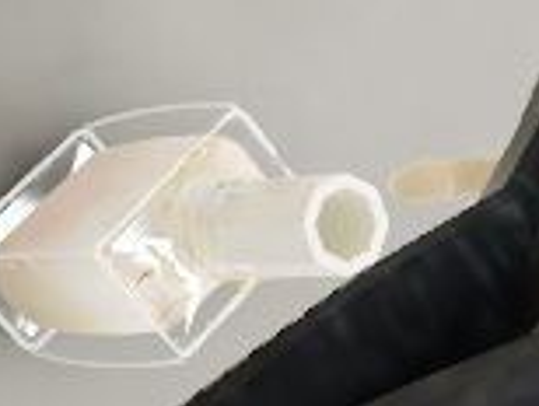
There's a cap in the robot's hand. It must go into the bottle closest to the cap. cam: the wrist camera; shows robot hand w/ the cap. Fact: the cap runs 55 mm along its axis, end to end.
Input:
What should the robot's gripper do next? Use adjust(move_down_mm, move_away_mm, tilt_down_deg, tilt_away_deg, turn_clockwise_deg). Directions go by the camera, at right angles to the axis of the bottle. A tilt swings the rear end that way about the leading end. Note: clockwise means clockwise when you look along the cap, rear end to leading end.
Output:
adjust(3.9, 14.8, 0, 2, 0)
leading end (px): (398, 182)
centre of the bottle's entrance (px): (346, 224)
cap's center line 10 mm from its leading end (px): (464, 177)
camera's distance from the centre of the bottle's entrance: 20.7 cm
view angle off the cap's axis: 35.8 degrees
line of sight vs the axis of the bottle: 36.0 degrees
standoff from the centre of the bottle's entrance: 29 mm
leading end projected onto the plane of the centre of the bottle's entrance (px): (226, 193)
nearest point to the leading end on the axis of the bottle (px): (519, 216)
